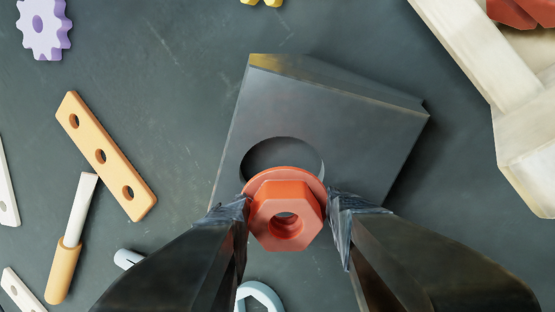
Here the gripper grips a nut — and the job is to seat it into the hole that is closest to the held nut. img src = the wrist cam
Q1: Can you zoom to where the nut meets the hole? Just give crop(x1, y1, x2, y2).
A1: crop(160, 100, 350, 290)
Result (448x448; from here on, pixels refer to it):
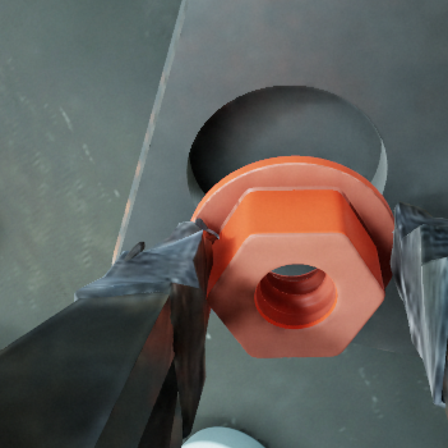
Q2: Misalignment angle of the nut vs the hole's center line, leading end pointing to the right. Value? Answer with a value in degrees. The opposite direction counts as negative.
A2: 0.3
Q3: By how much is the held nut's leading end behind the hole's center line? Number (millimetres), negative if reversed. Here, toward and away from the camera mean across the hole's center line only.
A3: -2.4
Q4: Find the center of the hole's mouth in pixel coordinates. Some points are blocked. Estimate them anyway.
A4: [287, 174]
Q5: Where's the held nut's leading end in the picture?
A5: [292, 244]
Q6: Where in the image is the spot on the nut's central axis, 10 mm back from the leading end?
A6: [295, 283]
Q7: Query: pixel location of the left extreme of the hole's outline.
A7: [187, 182]
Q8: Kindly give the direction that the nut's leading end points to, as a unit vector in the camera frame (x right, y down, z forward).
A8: [-0.03, -0.49, 0.87]
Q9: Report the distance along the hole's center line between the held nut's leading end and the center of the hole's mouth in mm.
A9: 24.5 mm
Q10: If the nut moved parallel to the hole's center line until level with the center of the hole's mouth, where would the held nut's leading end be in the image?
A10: [285, 163]
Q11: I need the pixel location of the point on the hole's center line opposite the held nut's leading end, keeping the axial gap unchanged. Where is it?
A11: [294, 255]
